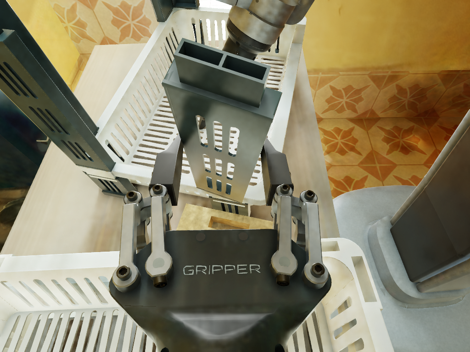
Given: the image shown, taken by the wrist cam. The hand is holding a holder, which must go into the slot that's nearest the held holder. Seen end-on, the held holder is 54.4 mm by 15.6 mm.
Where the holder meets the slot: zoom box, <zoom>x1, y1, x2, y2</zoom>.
<zoom>60, 30, 290, 260</zoom>
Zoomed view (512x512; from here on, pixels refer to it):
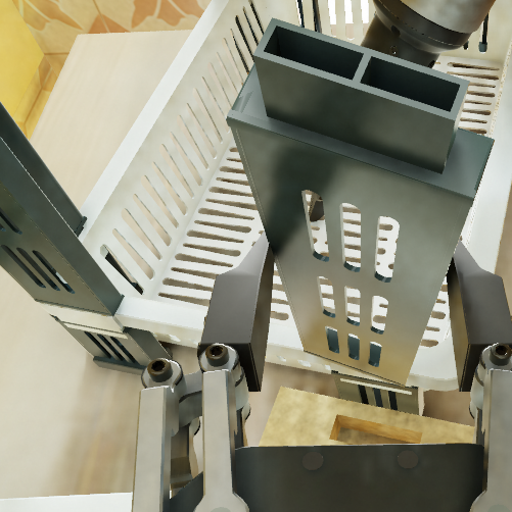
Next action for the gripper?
Tilt the holder's top 3° left and 16° to the far side, pivoting on its leading end. Roll it 5° counterclockwise, as seen from its top. Move the holder 2 mm right and 15 mm to the near side. Then push it straight in.
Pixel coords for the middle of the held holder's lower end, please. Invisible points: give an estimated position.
[358, 363]
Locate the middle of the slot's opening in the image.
[375, 435]
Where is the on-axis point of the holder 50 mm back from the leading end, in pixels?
[359, 338]
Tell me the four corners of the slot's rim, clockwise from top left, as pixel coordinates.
[336, 414], [422, 432], [416, 458], [329, 438]
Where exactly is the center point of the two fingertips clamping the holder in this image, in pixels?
[359, 224]
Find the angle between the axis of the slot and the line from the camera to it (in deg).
22°
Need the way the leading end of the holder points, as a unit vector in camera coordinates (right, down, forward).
[-0.05, 0.29, 0.96]
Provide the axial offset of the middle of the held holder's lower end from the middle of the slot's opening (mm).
69 mm
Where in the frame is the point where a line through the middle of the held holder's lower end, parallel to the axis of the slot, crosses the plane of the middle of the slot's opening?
[369, 415]
